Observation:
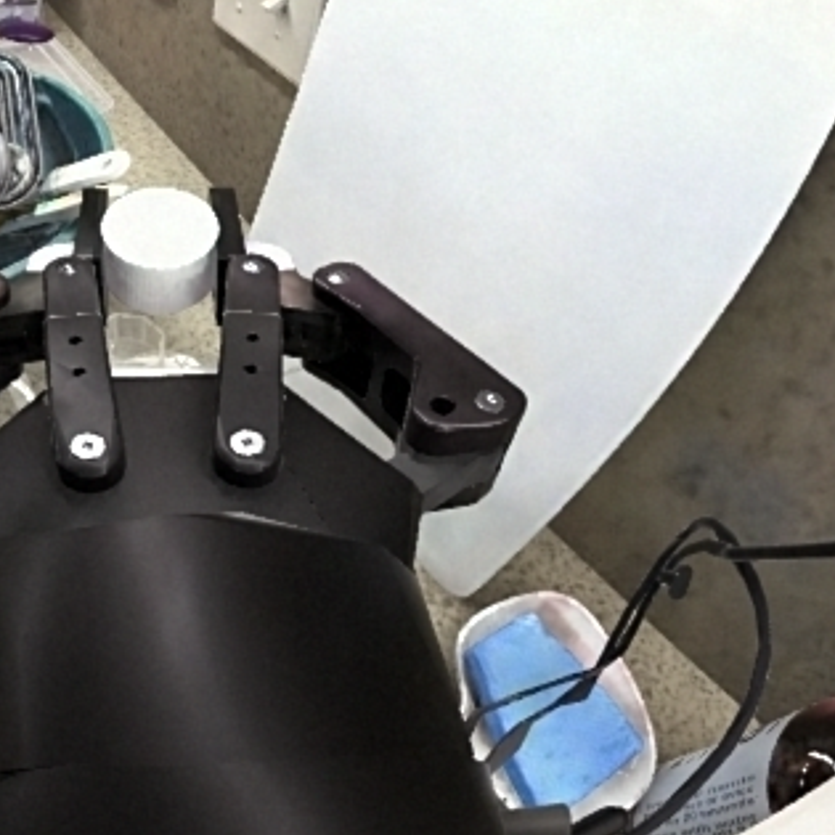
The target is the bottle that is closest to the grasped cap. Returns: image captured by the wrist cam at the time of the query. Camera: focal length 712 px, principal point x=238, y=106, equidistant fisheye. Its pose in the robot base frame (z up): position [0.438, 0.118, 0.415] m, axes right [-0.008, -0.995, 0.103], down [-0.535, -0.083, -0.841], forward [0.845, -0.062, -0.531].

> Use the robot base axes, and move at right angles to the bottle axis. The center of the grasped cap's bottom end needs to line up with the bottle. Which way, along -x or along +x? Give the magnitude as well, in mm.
+x, 1.6 mm

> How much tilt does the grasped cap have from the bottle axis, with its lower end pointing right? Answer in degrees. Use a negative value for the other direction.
+2

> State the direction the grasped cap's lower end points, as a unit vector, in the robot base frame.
[0.03, -0.03, -1.00]

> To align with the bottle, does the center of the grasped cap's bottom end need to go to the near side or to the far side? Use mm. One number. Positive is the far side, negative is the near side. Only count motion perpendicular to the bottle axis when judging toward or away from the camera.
+2.3

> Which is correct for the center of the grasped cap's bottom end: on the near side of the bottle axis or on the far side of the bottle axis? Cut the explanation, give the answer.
near side

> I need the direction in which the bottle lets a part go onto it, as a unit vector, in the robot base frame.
[0.00, 0.00, -1.00]

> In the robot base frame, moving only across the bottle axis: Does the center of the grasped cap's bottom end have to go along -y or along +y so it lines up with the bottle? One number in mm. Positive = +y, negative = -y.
+9.4

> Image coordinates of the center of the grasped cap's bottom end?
x=160, y=270

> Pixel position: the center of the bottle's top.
x=126, y=342

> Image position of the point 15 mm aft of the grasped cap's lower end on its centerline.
x=160, y=230

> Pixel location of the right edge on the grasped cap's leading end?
x=216, y=270

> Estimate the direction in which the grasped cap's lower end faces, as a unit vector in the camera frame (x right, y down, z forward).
[-0.07, 0.83, 0.56]

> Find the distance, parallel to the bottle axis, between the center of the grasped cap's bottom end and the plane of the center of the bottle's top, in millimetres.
34.6 mm

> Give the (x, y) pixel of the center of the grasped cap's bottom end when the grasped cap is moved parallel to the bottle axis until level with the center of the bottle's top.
x=156, y=349
